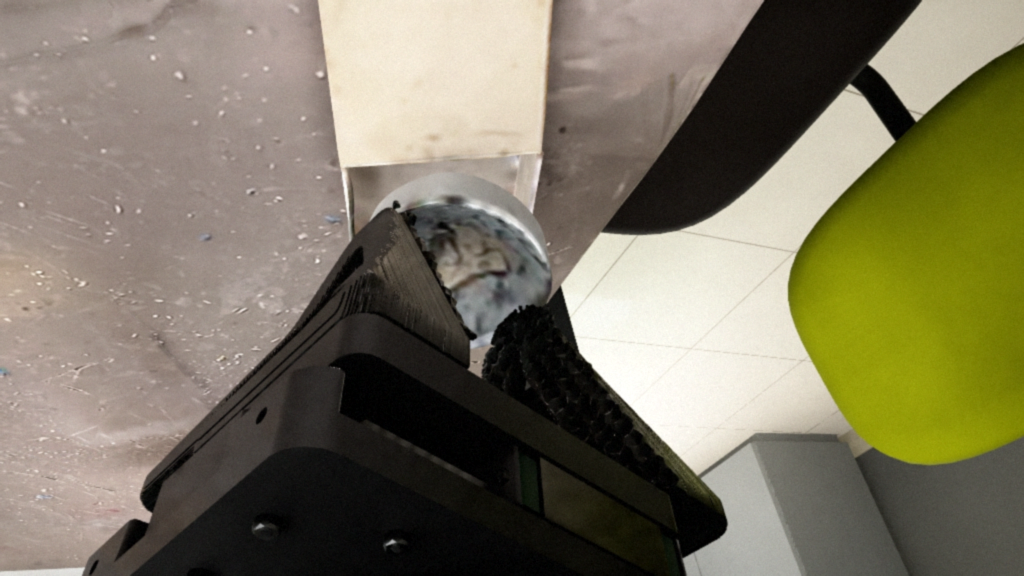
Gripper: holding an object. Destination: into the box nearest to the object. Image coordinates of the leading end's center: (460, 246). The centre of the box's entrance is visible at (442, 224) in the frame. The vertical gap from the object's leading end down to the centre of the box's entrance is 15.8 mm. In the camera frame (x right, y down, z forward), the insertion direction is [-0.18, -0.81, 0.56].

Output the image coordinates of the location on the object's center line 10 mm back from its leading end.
(457, 272)
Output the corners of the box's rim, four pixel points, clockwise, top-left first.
(346, 166), (537, 153), (518, 270), (359, 285)
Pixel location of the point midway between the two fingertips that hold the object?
(451, 273)
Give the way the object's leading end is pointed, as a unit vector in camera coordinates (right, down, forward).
[0.04, -0.71, 0.71]
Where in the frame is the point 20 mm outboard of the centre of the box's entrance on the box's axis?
(451, 280)
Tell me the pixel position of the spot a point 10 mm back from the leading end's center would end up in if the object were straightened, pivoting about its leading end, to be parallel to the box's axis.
(466, 276)
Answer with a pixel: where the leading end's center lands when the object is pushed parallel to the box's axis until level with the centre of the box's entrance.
(452, 202)
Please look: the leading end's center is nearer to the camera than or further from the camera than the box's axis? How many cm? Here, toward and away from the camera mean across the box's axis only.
Nearer, 0.8 cm
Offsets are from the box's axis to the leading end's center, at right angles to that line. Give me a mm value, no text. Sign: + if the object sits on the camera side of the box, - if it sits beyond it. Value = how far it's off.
8
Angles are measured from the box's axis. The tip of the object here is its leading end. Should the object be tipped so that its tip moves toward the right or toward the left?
Its tip should move toward the left.
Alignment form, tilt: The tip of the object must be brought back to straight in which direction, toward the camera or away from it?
The tip must be brought back 11° toward the camera.
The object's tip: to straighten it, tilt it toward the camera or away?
Toward, by 11°.
